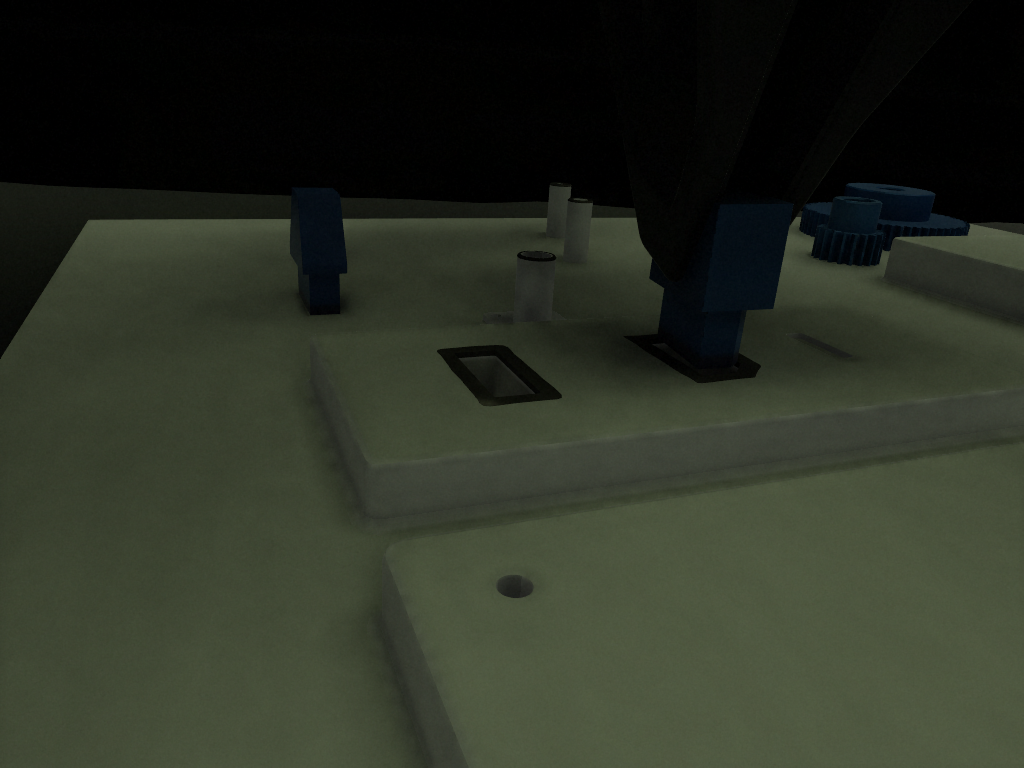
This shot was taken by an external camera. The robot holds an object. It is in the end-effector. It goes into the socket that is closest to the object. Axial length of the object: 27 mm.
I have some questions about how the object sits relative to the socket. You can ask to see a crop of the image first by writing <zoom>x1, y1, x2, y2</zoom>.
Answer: <zoom>580, 160, 830, 410</zoom>
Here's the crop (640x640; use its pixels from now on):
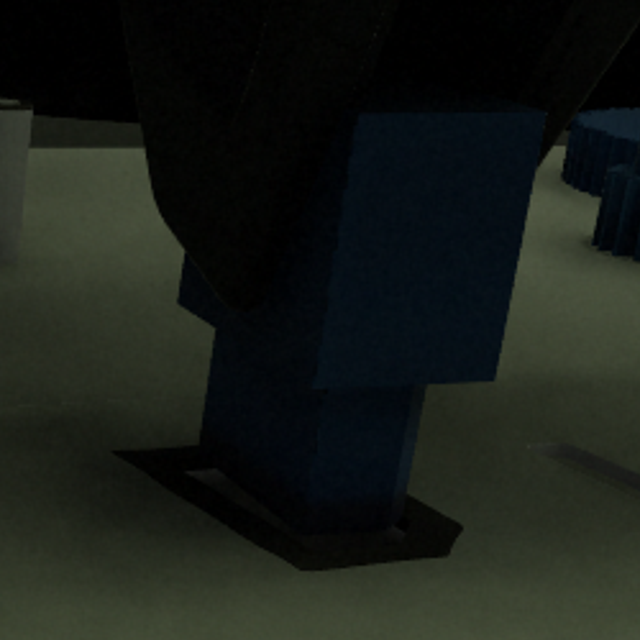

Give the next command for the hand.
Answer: It's lined up and straight, so push it straight in.

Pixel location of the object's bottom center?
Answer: [301, 490]

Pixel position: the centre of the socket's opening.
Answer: [299, 498]

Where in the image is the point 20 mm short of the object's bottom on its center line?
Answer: [346, 194]

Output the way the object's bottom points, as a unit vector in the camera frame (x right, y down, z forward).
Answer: [-0.05, 0.93, 0.37]

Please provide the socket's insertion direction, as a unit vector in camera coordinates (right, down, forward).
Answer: [-0.06, 0.93, 0.37]

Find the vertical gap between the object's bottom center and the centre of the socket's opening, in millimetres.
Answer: 0 mm

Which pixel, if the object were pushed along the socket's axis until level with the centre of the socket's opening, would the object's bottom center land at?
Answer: [300, 496]
